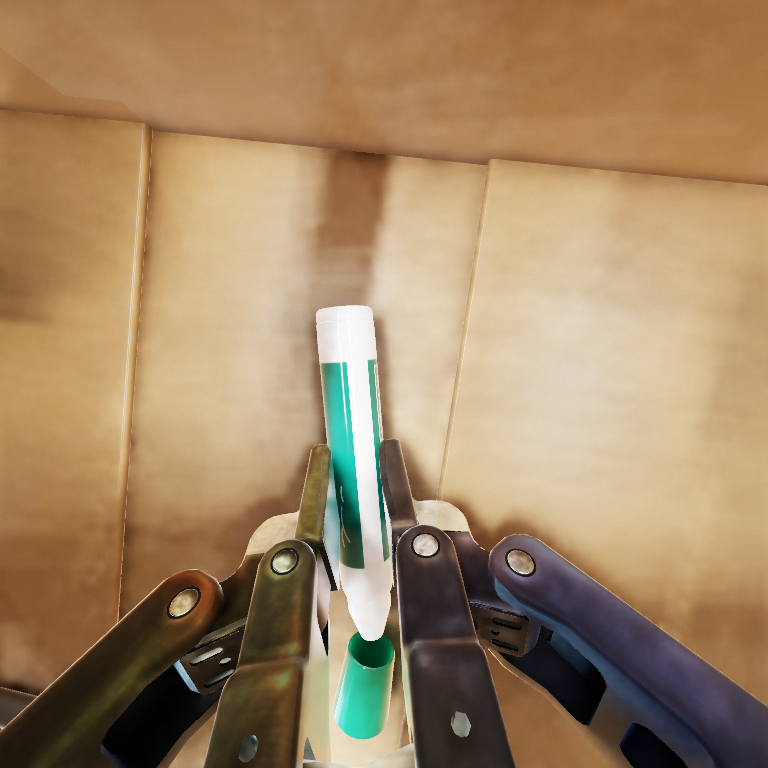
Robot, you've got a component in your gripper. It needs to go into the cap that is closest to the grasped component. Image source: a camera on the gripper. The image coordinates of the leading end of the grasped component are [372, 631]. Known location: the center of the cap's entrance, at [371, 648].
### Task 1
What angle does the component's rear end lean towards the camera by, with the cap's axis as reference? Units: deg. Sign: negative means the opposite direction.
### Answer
2

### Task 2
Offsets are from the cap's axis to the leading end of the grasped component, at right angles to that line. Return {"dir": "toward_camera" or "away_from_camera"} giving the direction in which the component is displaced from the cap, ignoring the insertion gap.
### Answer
{"dir": "away_from_camera"}

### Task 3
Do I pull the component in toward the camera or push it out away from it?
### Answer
Pull it in toward the camera, 1.5 mm.

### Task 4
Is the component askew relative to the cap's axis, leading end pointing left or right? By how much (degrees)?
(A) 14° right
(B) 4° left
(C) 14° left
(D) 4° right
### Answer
A

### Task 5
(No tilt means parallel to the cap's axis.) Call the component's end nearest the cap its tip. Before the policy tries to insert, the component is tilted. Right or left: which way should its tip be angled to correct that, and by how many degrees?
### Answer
Left, 14 degrees

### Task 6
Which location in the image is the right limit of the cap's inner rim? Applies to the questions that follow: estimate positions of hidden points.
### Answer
[392, 653]

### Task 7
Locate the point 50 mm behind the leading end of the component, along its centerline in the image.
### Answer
[359, 490]

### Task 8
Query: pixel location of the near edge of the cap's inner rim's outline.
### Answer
[368, 667]

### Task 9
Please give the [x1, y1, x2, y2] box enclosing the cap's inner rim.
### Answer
[349, 630, 392, 667]

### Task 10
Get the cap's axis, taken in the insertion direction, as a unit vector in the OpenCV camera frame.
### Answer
[-0.16, 0.98, 0.09]

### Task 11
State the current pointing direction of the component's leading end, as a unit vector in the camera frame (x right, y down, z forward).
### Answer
[0.08, 0.99, 0.10]

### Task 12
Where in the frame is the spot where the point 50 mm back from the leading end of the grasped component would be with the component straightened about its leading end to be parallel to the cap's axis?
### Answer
[395, 490]

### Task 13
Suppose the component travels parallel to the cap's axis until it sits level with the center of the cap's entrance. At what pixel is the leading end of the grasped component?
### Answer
[369, 644]

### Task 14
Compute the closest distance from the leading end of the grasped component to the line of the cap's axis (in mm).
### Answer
1.7 mm
